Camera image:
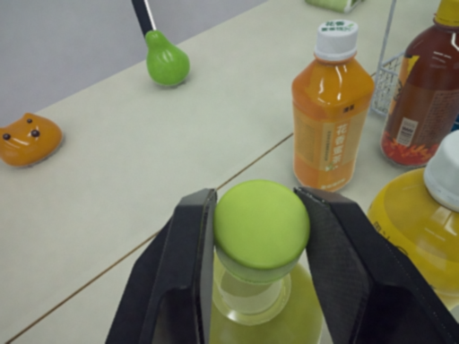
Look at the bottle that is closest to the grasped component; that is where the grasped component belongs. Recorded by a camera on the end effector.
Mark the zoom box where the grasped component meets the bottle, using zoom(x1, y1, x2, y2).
zoom(150, 154, 340, 344)
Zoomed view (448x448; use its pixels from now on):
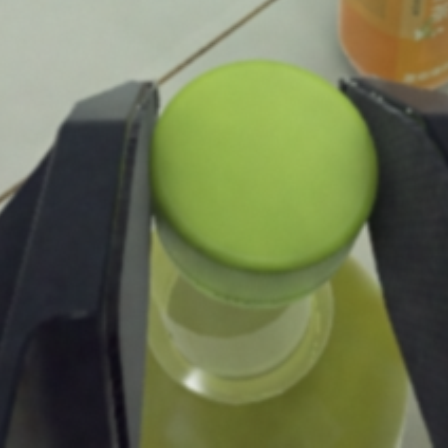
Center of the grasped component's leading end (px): (253, 204)
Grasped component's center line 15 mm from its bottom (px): (261, 163)
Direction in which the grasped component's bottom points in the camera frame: [0.02, 0.55, 0.84]
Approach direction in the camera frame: [0.16, 0.67, 0.72]
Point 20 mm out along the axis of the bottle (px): (205, 183)
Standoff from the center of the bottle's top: 6 mm
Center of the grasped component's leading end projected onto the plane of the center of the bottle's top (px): (256, 222)
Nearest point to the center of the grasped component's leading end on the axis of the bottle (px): (220, 236)

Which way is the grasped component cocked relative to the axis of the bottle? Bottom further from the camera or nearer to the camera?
Further

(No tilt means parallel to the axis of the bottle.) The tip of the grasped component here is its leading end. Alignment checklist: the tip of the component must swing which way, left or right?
right

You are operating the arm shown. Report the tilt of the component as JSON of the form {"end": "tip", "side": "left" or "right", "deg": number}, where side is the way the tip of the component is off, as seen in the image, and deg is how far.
{"end": "tip", "side": "left", "deg": 7}

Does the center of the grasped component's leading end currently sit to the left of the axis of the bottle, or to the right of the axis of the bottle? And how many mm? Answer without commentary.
Right, 6 mm

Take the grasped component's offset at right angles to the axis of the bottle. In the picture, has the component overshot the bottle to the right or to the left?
It has overshot to the right.

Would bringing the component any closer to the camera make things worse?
No
